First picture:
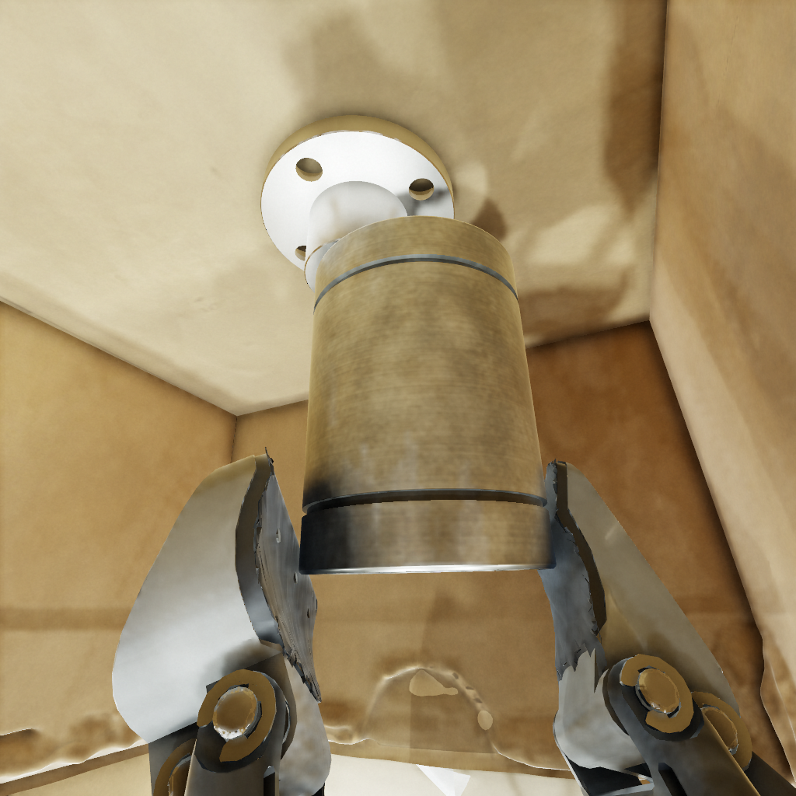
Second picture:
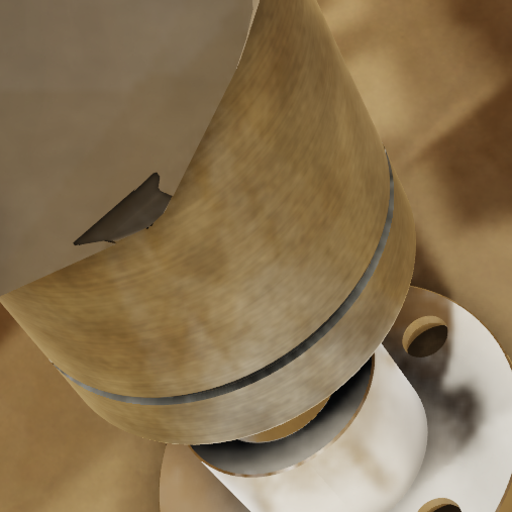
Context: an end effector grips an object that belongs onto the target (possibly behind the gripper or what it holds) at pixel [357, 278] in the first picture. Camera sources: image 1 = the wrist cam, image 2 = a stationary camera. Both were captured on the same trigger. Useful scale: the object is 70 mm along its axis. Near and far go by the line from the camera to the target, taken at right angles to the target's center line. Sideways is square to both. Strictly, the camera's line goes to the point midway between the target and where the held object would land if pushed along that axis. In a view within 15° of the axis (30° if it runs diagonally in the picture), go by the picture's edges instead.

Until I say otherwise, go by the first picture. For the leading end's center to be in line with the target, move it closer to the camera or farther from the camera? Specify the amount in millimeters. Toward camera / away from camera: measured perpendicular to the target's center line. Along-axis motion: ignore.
1 mm farther
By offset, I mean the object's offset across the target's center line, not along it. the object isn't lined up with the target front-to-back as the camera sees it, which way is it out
forward, toward the camera
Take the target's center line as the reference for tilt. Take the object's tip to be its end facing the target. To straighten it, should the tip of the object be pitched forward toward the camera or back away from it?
The tip should be pitched back away from the camera.
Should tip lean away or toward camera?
away
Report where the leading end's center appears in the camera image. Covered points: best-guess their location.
(414, 286)
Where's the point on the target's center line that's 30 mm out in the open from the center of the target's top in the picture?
(355, 375)
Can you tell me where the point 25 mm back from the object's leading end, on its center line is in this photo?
(417, 372)
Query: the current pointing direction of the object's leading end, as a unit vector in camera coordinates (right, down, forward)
[-0.02, -0.93, 0.37]
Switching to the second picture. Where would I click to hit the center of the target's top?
(273, 379)
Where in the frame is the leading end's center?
(232, 280)
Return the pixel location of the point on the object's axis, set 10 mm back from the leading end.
(204, 236)
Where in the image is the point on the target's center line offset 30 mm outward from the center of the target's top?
(167, 254)
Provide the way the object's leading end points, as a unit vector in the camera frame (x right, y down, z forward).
[0.35, 0.48, 0.80]
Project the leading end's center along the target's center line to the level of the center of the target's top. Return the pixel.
(245, 295)
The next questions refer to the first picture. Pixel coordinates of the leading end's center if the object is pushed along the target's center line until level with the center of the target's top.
(413, 275)
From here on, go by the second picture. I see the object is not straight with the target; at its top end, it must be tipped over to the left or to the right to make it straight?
It must be tipped to the left.
